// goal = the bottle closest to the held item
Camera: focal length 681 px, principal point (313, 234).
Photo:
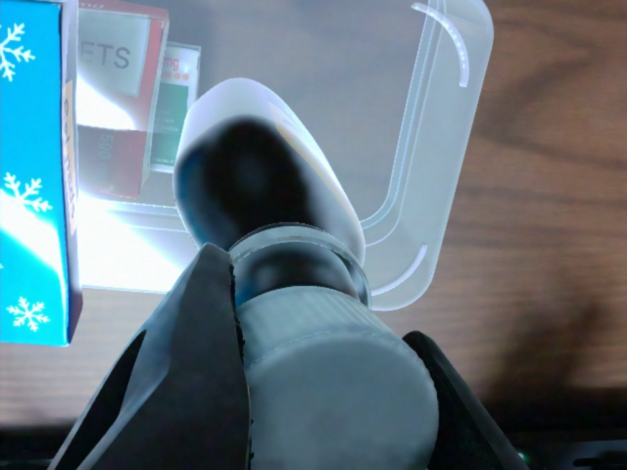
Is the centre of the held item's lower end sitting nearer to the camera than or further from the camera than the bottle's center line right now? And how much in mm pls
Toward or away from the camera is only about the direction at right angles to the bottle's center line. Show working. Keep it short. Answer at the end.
Leading end at (292, 393), bottle at (299, 349)
Gap along the axis ≈ 20.3 mm
Pushed straight on, it lands at (279, 316)
Its miss has a component of 35.3 px nearer to the camera
Scale that way ≈ 5.22 px/mm
Offset = 35.3 / 5.22 = 6.8 mm
Answer: nearer, 6.8 mm
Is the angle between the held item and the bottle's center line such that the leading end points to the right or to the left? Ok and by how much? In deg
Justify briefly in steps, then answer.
Leading end at (292, 393)
10 mm back along its center line: (318, 431)
If it were straight, that would be at (300, 443)
The difference has a component of 19.2 px to the right
At about 8.27 px/mm, that's 19.2 / 8.27 = 2.3 mm
Its rear end leans asin(2.3 / 10) = 13° that way, so its leading end points to the left
Answer: left, 13°
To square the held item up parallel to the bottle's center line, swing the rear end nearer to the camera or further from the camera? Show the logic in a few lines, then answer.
Leading end at (292, 393)
10 mm back along its center line: (318, 431)
If it were straight, that would be at (300, 443)
The difference has a component of 6.3 px nearer to the camera
At about 6.52 px/mm, that's 6.3 / 6.52 = 1.0 mm
Its rear end leans asin(1.0 / 10) = 6° that way, so its leading end points further from the camera
Answer: further
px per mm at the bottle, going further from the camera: 5.1
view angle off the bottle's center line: 34°
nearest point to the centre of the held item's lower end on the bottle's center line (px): (315, 429)
